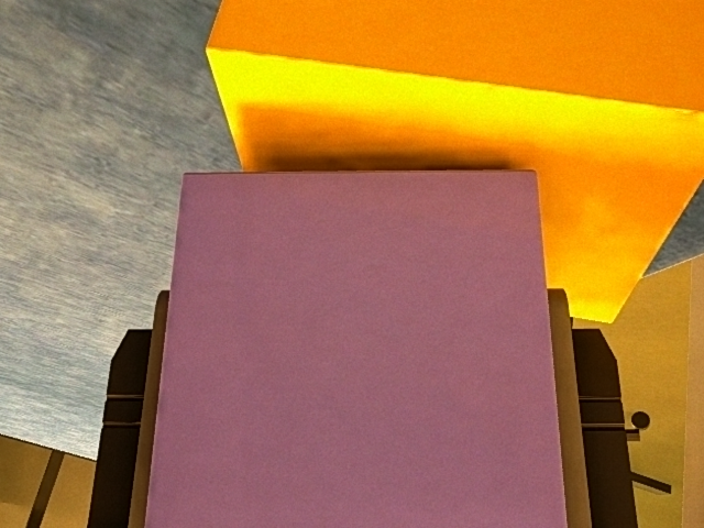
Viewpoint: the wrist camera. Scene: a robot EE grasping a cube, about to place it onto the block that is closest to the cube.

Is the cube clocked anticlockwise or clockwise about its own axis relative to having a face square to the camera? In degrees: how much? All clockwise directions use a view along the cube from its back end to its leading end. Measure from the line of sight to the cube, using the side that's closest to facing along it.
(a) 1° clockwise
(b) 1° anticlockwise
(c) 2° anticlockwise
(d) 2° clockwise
c
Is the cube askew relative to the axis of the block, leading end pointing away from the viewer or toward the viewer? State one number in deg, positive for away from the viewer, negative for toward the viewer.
-1
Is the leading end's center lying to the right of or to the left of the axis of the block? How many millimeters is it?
12.8 mm left
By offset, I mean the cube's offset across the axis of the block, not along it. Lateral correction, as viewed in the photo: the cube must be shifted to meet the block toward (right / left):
Right
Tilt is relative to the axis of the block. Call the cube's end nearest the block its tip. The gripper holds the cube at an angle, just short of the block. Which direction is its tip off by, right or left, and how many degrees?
Left, 11 degrees
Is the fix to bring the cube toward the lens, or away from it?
Toward the lens, 3.7 mm.
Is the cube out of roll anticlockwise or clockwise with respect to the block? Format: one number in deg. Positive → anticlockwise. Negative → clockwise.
-1
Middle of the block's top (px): [447, 213]
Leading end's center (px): [362, 244]
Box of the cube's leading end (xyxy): [181, 168, 537, 298]
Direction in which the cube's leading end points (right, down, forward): [0.01, -0.92, 0.40]
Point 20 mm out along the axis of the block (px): [428, 324]
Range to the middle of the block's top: 14.1 cm
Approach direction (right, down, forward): [0.20, -0.89, 0.41]
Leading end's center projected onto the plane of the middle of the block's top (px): [370, 209]
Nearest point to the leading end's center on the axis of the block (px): [441, 249]
